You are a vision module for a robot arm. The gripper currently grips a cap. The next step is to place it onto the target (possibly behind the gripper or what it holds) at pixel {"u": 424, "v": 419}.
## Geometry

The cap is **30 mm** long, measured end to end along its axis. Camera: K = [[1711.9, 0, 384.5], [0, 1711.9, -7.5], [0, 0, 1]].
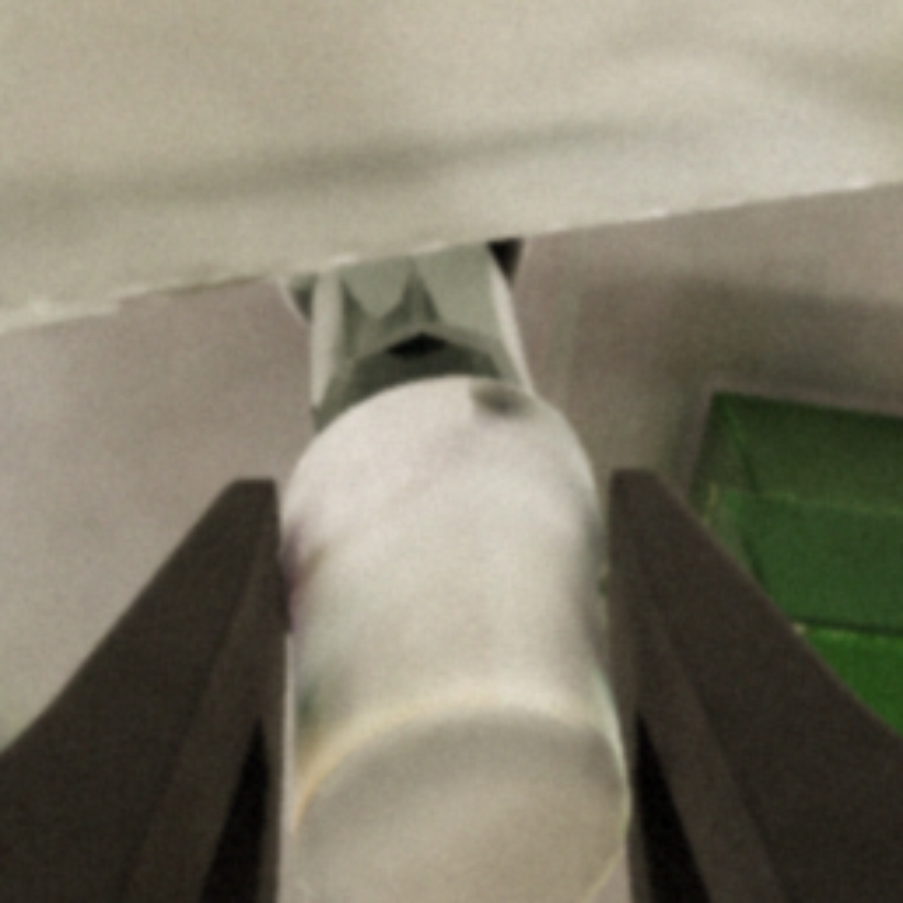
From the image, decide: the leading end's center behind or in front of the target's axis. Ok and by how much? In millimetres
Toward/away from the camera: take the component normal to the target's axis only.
2.0 mm in front
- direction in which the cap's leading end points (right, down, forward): [-0.02, -0.32, 0.95]
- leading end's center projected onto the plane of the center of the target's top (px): [424, 395]
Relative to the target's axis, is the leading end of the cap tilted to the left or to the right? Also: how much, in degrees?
1° right
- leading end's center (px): [435, 503]
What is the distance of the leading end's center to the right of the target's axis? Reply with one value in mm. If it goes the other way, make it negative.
0.2
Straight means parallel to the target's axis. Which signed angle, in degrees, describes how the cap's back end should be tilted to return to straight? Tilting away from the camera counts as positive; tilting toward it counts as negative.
-3°
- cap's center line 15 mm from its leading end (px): [446, 652]
